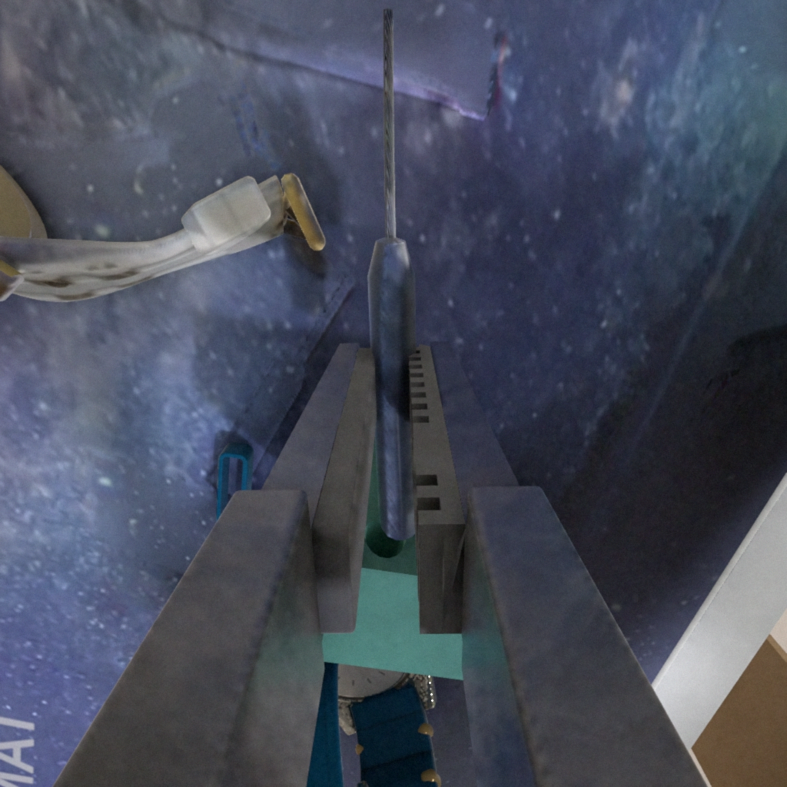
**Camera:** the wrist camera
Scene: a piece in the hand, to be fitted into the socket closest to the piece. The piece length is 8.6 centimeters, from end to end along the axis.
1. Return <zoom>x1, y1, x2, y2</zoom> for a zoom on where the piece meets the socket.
<zoom>230, 250, 560, 580</zoom>
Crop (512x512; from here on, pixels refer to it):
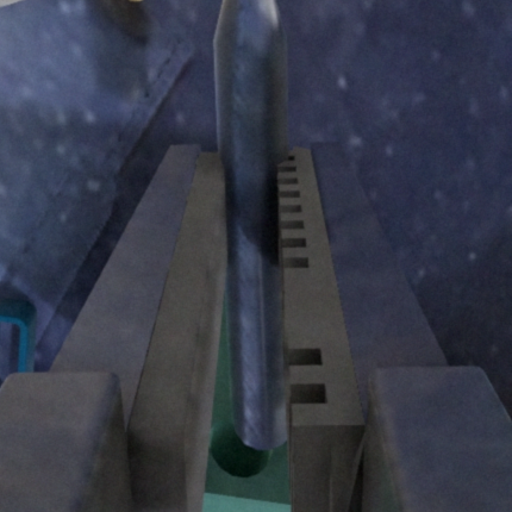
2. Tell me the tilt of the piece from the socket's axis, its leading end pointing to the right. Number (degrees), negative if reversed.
+11.4
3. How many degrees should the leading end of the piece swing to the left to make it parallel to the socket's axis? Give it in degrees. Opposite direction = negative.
+11.4
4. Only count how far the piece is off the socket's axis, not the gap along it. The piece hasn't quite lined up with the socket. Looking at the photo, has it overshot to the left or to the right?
It has overshot to the right.
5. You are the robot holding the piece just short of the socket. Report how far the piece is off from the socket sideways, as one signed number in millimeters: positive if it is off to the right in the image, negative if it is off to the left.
+2.5 mm
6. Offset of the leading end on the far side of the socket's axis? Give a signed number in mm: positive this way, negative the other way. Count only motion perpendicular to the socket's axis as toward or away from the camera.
-4.7
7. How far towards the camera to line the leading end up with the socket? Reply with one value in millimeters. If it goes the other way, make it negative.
-4.7
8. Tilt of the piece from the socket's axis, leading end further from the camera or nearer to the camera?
Further
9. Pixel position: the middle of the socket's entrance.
[240, 446]
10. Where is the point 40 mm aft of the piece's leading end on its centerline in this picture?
[254, 121]
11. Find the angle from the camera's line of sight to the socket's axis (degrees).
53.2°
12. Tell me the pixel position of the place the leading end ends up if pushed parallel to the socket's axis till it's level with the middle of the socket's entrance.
[253, 472]
